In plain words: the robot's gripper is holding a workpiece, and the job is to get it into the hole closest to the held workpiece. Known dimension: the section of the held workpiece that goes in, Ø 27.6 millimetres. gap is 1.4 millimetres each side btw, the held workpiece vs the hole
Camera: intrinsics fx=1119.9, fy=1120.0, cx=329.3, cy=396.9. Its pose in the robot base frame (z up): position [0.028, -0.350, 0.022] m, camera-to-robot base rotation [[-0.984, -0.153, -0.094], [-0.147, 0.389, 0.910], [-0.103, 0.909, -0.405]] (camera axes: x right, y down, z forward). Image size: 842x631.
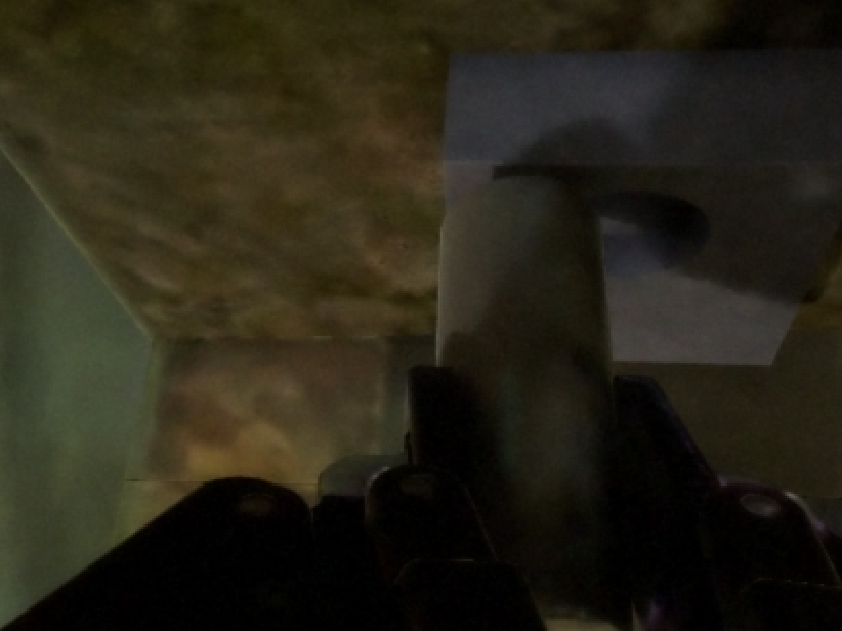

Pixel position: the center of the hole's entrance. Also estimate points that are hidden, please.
(627,236)
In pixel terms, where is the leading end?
(520,231)
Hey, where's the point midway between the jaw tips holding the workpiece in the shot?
(520,432)
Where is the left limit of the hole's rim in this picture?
(546,237)
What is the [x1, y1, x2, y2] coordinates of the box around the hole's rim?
[546, 190, 711, 276]
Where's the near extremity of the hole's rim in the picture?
(631,189)
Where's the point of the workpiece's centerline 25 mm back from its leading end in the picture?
(522,345)
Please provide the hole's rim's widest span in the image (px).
165
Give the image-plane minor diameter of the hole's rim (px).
86
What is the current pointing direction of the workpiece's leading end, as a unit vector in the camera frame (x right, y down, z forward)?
[0.08, -0.82, 0.57]
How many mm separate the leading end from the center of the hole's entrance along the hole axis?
11.9 mm
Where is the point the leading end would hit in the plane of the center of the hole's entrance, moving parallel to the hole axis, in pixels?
(522,174)
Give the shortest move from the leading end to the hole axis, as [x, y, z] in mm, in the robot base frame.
[-24.8, 13.1, 0.0]
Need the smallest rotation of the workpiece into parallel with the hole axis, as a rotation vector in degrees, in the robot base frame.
[-11, 0, 0]
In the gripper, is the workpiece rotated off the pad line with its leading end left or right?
right
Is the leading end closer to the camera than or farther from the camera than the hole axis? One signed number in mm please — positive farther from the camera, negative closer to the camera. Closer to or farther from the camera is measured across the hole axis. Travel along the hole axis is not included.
-20.6
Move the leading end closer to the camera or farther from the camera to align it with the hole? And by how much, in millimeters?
20.6 mm farther
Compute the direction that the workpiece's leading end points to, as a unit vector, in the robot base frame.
[-0.01, 0.19, -0.98]
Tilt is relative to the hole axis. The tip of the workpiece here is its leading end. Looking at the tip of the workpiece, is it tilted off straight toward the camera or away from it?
Away
